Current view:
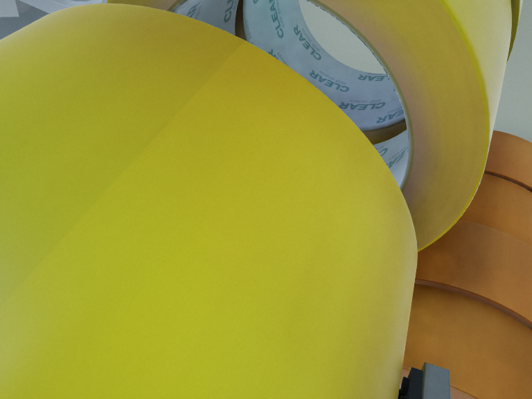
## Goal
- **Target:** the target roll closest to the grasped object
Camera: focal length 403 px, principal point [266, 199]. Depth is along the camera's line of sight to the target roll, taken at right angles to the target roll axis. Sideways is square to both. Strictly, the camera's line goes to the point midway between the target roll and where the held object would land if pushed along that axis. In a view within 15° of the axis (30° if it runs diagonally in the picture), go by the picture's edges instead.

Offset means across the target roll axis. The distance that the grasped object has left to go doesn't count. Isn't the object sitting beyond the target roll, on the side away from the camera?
Yes
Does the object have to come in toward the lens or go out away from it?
in
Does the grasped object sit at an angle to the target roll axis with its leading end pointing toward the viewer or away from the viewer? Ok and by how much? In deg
away, 3 degrees
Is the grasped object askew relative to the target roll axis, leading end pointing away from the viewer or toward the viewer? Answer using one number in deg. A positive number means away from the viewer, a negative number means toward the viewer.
+3
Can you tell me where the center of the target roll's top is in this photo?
[265, 135]
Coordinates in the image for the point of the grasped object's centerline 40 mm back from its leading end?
[107, 354]
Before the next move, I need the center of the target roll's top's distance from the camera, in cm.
12.3 cm
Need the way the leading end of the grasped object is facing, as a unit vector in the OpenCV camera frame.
[0.36, -0.68, 0.64]
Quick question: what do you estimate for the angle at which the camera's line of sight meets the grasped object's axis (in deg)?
59 degrees
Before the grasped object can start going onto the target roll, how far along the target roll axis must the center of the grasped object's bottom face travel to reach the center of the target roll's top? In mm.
31 mm
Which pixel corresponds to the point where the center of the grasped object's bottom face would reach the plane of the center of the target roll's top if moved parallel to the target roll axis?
[244, 161]
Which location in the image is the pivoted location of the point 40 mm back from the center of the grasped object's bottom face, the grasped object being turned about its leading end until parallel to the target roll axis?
[92, 347]
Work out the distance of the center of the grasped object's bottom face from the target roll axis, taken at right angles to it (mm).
16 mm
